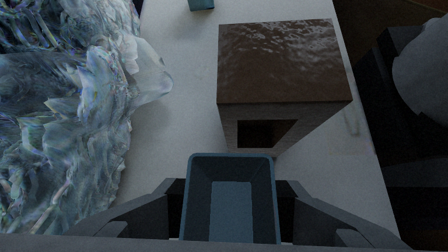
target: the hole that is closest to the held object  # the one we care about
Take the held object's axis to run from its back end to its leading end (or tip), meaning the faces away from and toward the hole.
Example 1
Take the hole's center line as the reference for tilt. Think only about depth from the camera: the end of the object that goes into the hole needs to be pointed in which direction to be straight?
Toward the camera
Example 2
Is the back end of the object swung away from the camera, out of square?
No
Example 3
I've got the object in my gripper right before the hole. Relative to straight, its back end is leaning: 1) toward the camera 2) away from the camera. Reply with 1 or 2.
1
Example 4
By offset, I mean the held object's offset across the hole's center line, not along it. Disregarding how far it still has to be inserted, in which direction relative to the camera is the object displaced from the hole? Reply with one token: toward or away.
toward
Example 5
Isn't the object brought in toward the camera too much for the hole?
Yes
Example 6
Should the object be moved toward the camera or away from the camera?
away from the camera
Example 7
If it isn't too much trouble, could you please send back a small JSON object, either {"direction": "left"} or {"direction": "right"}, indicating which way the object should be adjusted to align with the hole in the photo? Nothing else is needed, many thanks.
{"direction": "right"}
